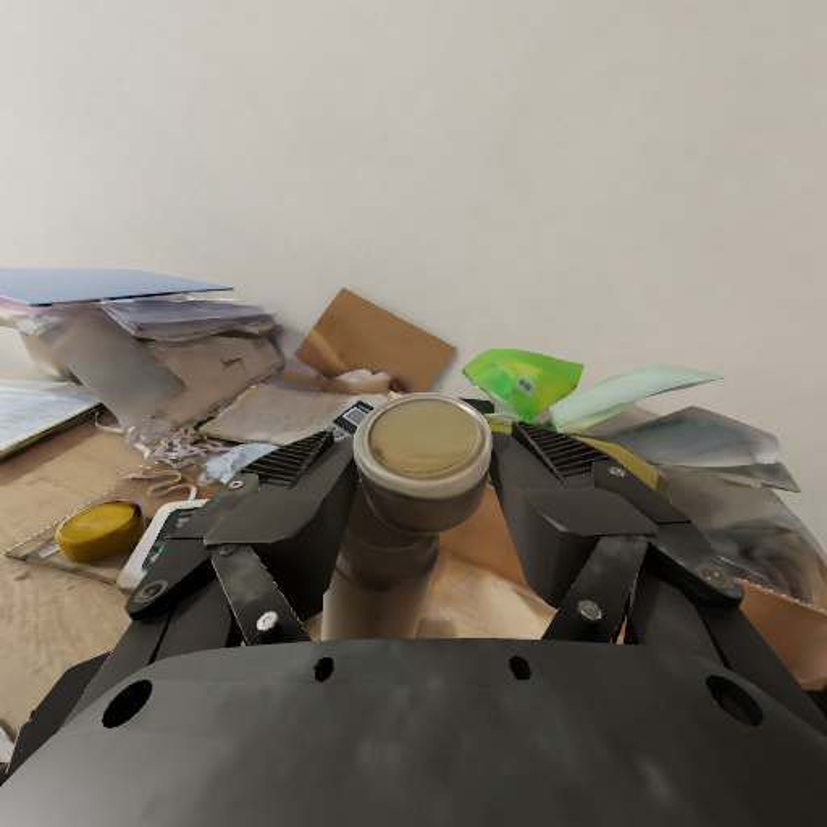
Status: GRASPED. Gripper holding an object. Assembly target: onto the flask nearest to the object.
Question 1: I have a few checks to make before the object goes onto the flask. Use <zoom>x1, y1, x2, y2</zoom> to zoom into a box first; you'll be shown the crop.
<zoom>280, 330, 550, 600</zoom>
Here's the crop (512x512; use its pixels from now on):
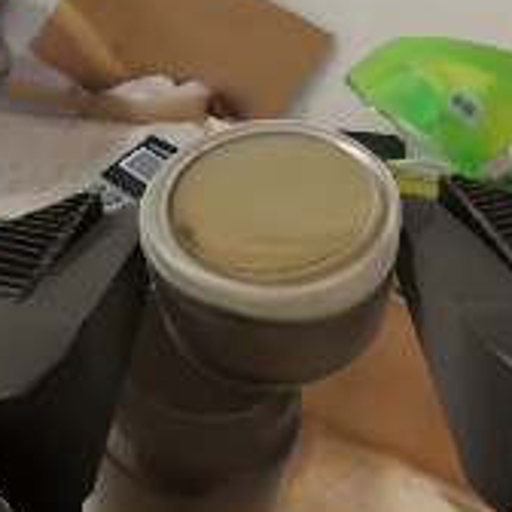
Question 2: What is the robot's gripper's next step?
Tilt the object's tail end 11° right and 14° away from the camera, pivoting on its lower end. Move the object 16 mm left and 10 mm towards the camera. Then push it straight on.
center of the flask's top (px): (206, 340)
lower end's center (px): (274, 285)
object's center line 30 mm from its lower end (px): (269, 206)
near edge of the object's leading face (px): (266, 393)
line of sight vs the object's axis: 39°
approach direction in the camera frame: [-0.15, 0.89, 0.44]
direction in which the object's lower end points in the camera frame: [0.07, 0.79, 0.62]
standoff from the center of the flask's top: 15 mm
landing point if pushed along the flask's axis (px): (266, 325)
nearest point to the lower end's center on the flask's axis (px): (213, 299)
